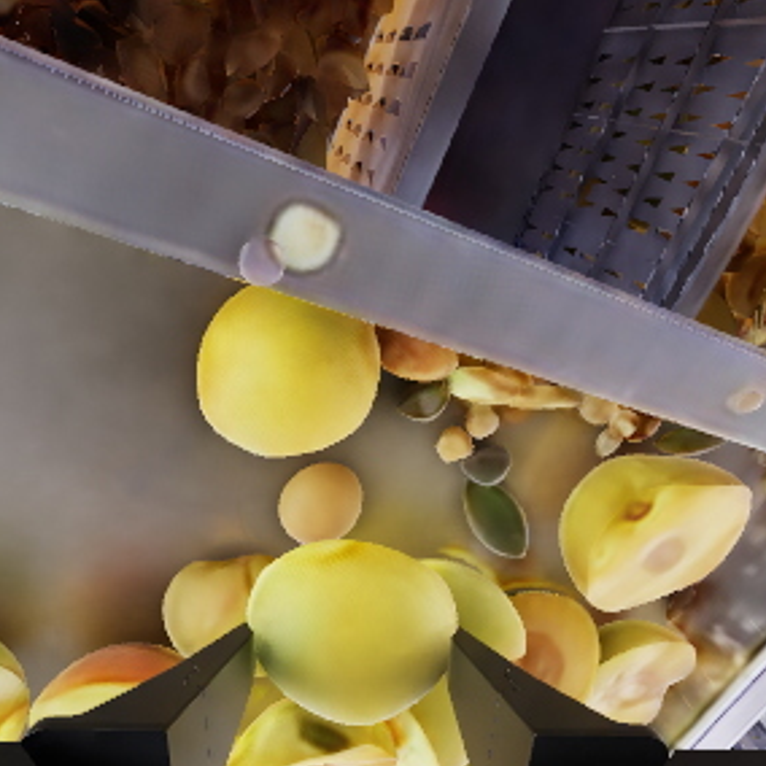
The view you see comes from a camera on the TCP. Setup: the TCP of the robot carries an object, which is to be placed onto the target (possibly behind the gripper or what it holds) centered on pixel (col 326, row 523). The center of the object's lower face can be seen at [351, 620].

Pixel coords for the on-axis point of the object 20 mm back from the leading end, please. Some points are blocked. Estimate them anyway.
[351, 663]
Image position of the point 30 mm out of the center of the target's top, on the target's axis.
[342, 579]
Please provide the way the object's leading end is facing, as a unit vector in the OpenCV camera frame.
[-0.04, -0.44, 0.90]
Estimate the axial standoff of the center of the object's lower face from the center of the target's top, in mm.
41.7
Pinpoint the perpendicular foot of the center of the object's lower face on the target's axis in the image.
[349, 604]
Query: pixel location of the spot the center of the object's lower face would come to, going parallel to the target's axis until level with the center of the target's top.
[328, 538]
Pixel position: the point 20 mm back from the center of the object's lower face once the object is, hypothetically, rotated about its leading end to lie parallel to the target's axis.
[365, 669]
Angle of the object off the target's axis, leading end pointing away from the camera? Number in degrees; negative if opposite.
+10
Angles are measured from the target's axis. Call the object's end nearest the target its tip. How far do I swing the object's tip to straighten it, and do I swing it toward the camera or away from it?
10°, toward the camera
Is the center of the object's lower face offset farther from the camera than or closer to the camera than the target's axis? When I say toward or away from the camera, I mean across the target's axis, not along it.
farther
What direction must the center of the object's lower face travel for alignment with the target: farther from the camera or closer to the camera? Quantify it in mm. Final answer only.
6.8 mm closer
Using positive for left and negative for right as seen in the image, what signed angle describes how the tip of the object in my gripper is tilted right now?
-10°
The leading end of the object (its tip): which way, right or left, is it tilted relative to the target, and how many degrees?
Right, 10°
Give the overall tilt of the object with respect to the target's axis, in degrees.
14
